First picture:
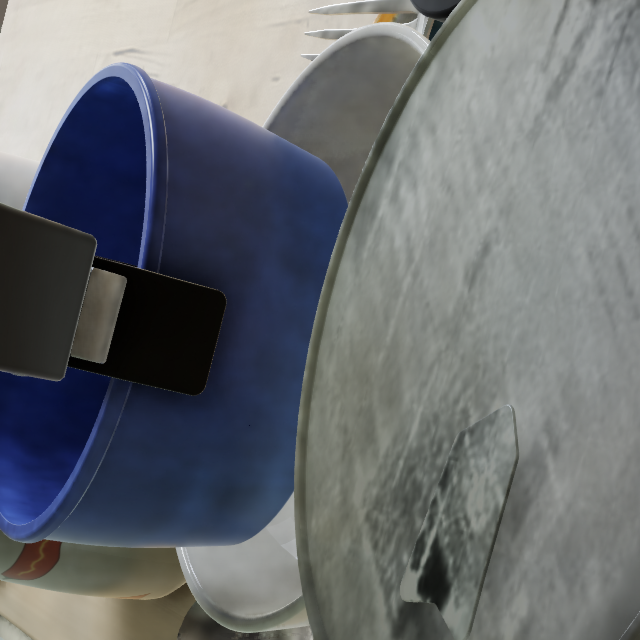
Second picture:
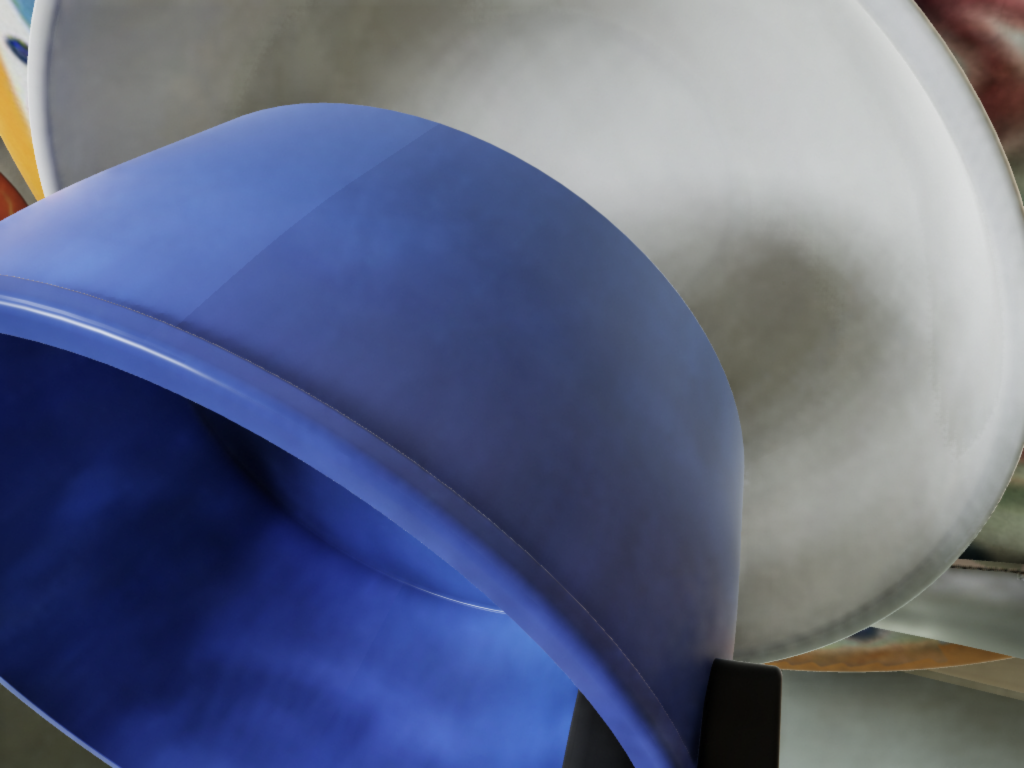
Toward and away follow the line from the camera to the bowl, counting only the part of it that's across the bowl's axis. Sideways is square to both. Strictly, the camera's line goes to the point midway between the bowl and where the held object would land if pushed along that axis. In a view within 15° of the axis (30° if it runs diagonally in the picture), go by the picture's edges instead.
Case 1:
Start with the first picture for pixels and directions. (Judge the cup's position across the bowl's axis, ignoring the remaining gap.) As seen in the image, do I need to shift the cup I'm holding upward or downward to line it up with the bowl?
upward

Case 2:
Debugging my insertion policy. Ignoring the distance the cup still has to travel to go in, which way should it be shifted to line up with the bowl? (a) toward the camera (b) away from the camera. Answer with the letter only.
a

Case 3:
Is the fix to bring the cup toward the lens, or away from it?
Toward the lens, 5.8 mm.

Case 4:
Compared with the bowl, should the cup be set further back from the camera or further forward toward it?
Further forward
